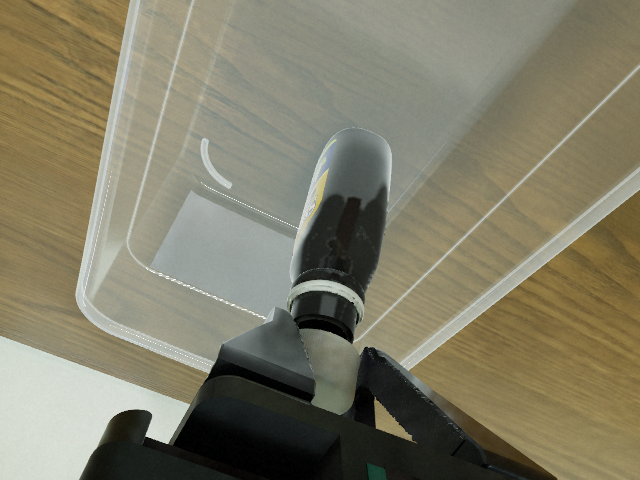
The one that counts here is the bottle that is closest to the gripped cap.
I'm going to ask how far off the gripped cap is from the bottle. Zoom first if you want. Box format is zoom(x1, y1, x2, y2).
zoom(240, 290, 400, 450)
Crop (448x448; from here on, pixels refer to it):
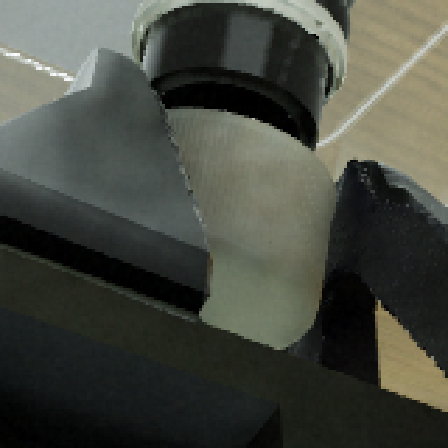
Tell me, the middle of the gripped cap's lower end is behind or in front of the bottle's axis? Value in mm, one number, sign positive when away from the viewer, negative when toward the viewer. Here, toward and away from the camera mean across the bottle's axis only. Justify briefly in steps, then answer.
Leading end at [215, 181], bottle at [223, 130]
Gap along the axis ≈ 9.6 mm
Pushed straight on, it lands at [227, 117]
Its miss has a component of 13.5 px toward the viewer
Scale that way ≈ 4.61 px/mm
Offset = 13.5 / 4.61 = 2.9 mm
Answer: -2.9
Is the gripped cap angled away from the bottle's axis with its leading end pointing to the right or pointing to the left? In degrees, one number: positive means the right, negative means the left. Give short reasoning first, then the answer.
Leading end at [215, 181]
10 mm back along its center line: [200, 253]
If it were straight, that would be at [202, 254]
The difference has a component of 1.3 px to the left
At about 8.59 px/mm, that's 1.3 / 8.59 = 0.2 mm
Its tail end leans asin(0.2 / 10) = 1° that way, so its leading end points to the right
Answer: 1
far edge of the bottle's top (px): [214, 182]
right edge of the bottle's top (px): [318, 148]
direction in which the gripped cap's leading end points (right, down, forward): [0.16, -0.68, 0.72]
